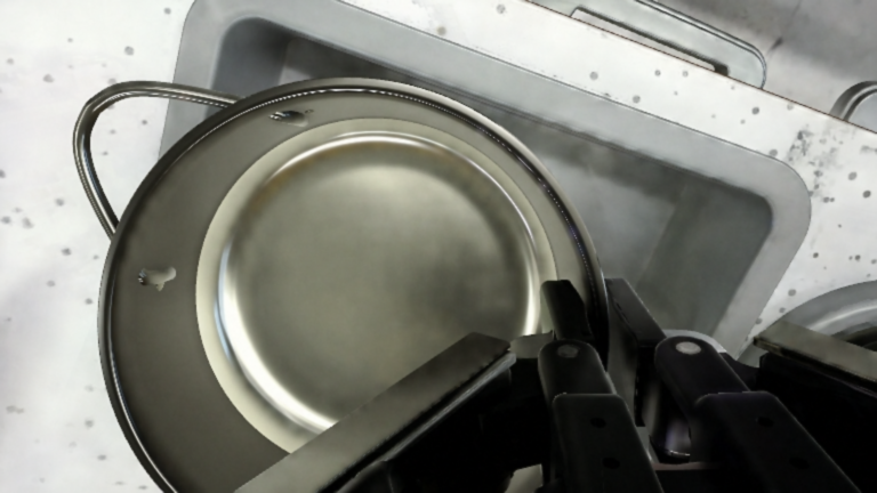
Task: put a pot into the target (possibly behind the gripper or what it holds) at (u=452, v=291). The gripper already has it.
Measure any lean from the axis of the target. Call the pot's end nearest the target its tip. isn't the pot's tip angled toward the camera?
no

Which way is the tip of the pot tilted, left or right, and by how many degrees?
Right, 3 degrees

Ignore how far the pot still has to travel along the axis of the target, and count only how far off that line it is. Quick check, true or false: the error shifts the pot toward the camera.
True

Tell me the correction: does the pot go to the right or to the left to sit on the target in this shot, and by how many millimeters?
To the right, 26.5 millimeters

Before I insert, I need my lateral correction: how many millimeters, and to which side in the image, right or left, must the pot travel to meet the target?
26.5 mm, right

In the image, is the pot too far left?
Yes
